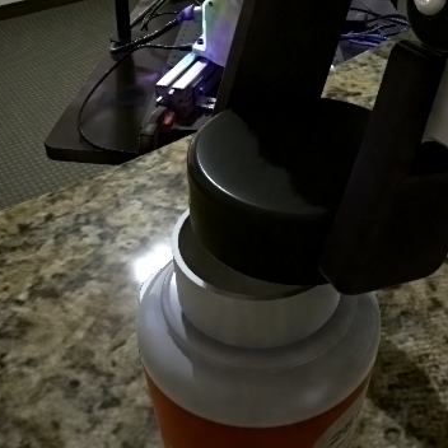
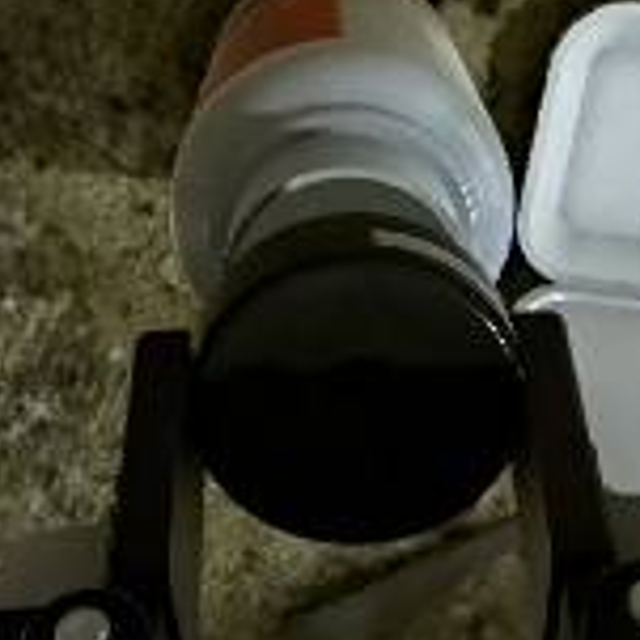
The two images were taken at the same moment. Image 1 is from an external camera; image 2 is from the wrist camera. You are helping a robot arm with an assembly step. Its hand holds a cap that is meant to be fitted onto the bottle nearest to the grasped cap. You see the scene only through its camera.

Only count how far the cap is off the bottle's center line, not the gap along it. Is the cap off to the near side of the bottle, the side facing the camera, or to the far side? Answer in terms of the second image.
far
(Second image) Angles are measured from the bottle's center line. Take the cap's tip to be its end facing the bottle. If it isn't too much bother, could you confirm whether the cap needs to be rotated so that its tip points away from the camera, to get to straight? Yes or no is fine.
Yes
